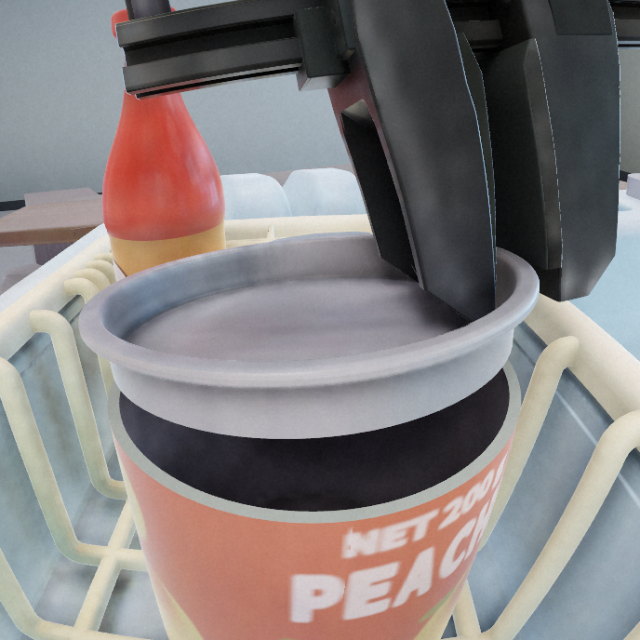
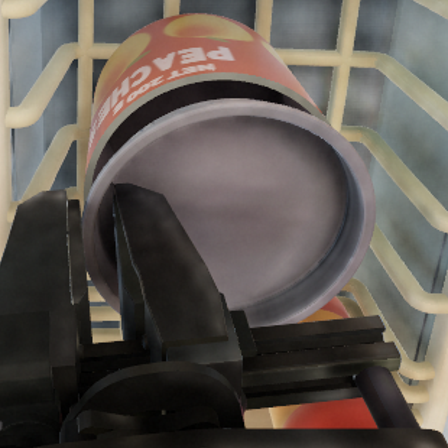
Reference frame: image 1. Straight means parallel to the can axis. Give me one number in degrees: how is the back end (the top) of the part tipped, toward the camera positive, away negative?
-6°
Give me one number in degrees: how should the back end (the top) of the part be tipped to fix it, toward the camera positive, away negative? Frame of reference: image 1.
+6°
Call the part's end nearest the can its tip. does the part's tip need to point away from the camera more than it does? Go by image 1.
yes
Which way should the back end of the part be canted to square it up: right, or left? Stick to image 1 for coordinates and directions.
It should be canted right.
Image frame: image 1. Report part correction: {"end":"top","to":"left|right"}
{"end":"top","to":"right"}
